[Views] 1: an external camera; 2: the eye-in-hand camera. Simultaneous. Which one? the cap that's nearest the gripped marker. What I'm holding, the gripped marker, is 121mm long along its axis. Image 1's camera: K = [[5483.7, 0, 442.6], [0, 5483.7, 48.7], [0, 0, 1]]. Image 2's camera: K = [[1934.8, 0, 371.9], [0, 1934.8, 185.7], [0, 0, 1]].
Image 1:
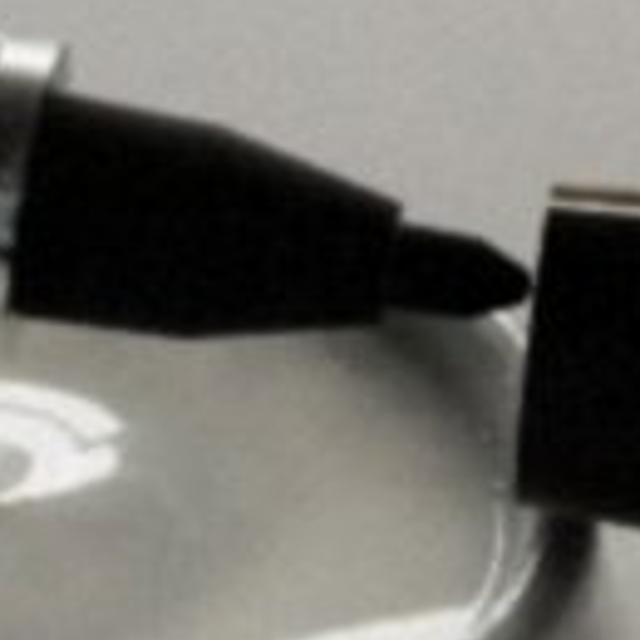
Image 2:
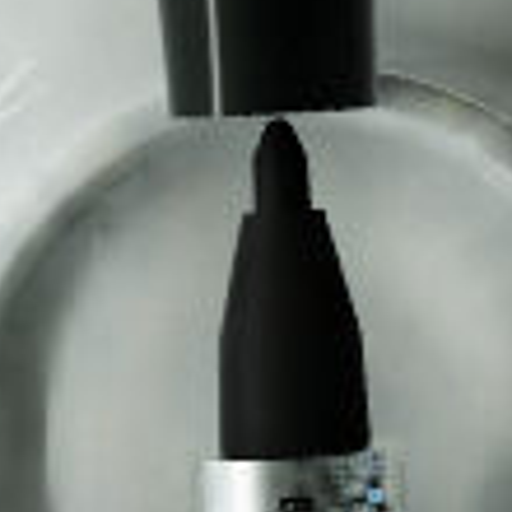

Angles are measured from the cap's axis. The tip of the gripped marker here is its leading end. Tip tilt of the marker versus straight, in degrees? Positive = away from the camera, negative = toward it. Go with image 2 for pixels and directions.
+4°
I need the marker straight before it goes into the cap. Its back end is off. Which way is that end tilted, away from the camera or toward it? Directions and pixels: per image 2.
Toward the camera.
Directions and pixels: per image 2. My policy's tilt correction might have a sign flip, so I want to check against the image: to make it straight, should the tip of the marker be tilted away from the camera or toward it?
The tip should be tilted toward the camera.
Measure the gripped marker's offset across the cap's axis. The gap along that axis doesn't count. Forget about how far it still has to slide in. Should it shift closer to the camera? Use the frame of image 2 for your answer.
No
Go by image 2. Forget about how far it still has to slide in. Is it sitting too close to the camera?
Yes
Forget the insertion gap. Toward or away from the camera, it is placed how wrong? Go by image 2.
Too much toward the camera
